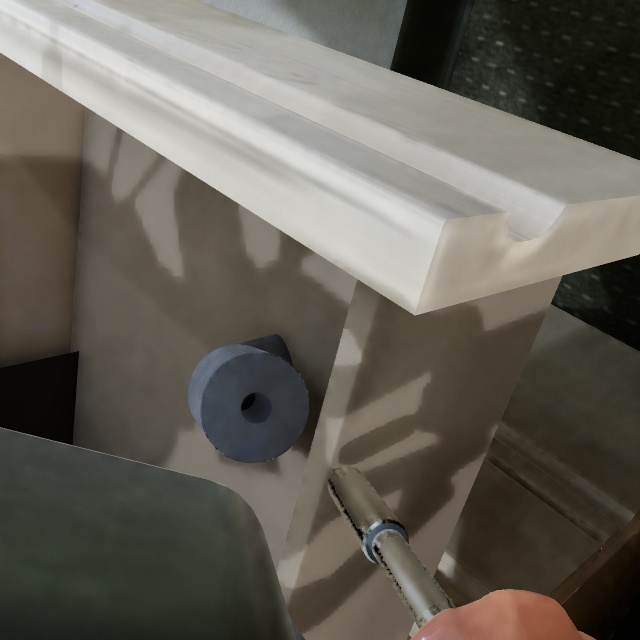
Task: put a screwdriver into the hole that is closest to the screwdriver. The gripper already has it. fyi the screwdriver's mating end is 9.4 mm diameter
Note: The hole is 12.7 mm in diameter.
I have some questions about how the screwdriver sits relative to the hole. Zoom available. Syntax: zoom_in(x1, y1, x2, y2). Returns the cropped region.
zoom_in(220, 320, 440, 540)
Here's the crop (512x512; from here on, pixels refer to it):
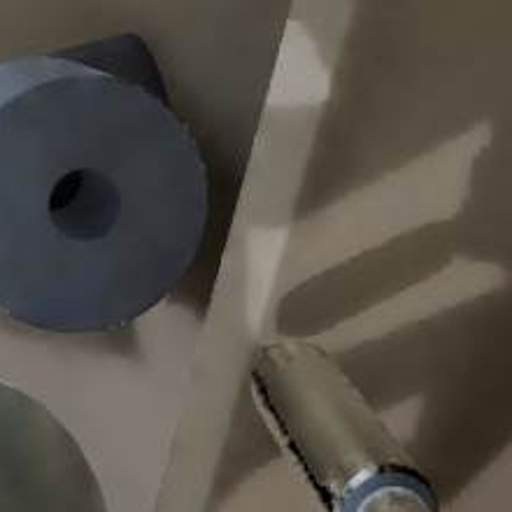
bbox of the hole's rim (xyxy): [48, 168, 120, 240]
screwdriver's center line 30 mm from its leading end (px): (339, 448)
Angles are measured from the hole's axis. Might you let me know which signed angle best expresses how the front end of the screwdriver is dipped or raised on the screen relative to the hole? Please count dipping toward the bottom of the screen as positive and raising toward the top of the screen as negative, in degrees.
-3°
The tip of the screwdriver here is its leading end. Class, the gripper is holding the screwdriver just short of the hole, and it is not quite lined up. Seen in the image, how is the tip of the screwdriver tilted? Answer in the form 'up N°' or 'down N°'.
up 3°
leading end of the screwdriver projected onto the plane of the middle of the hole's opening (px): (83, 204)
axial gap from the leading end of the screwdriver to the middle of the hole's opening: 100 mm
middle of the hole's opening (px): (84, 204)
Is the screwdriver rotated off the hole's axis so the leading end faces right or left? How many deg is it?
right, 6°
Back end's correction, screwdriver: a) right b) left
a
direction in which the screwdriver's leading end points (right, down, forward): [-0.19, -0.10, 0.98]
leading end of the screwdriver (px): (270, 348)
